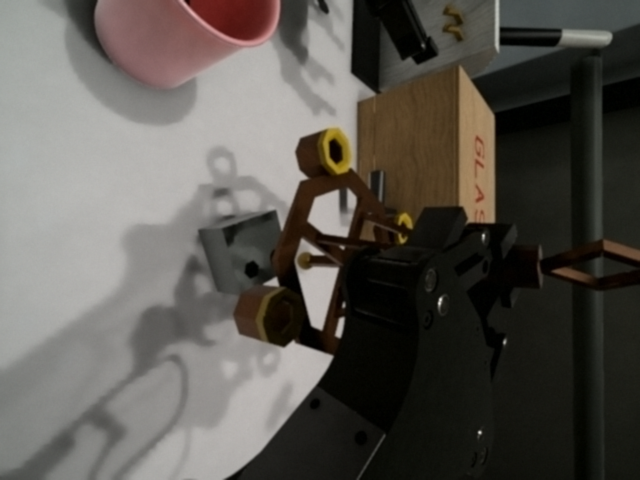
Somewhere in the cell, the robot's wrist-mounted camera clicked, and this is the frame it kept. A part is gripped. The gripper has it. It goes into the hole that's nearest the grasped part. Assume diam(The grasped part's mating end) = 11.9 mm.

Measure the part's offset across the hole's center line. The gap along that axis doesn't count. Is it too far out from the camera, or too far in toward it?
Too far in toward the camera, 3.2 mm.
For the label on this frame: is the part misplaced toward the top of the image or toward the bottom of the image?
Bottom
